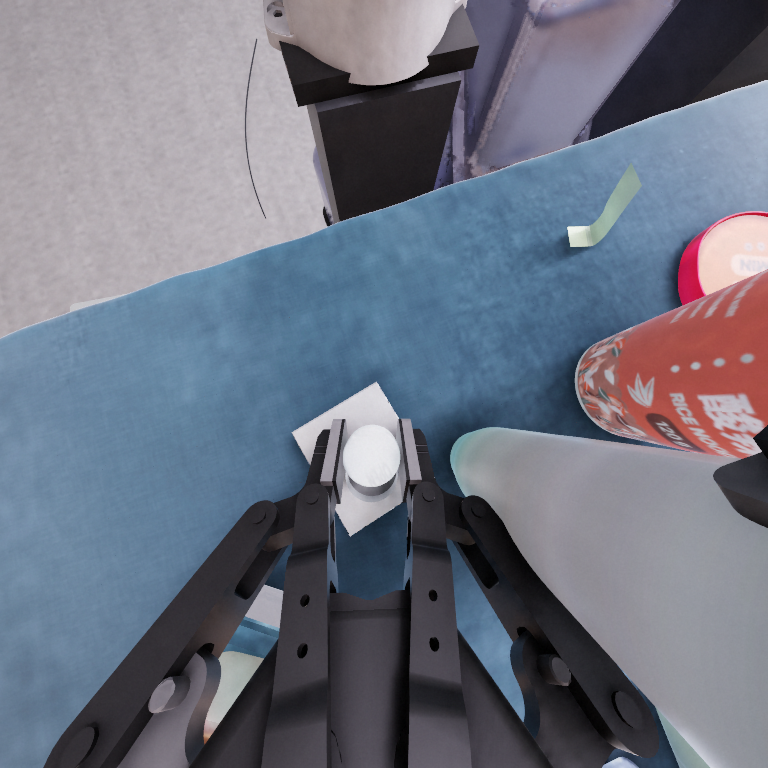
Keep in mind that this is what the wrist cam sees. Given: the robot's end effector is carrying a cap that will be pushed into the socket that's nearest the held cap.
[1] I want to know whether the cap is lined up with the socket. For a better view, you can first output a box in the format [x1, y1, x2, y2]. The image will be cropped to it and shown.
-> [270, 330, 480, 540]
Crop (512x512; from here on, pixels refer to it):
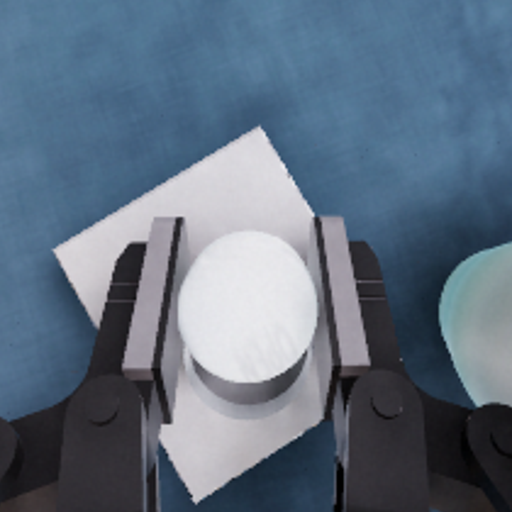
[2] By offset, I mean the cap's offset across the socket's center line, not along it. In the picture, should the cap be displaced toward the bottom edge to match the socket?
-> Yes
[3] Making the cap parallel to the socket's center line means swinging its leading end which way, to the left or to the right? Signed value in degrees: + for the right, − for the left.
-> +1
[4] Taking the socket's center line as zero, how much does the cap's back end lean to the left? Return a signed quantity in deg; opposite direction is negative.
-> -1
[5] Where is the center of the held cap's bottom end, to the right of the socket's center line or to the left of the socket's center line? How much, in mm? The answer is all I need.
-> 0 mm
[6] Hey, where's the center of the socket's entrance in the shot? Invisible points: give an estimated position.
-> (247, 353)
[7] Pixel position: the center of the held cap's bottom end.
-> (248, 295)
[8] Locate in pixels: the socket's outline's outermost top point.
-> (248, 288)
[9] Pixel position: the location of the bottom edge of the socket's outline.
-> (247, 420)
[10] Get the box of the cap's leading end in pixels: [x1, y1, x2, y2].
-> [184, 230, 311, 360]
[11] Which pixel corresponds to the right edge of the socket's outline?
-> (311, 353)
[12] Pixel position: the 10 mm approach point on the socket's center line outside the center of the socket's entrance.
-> (246, 365)
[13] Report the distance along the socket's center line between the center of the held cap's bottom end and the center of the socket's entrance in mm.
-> 14 mm
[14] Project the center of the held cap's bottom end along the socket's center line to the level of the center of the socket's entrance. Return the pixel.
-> (250, 284)
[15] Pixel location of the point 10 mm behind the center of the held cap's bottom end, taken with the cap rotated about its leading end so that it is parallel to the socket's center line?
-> (247, 303)
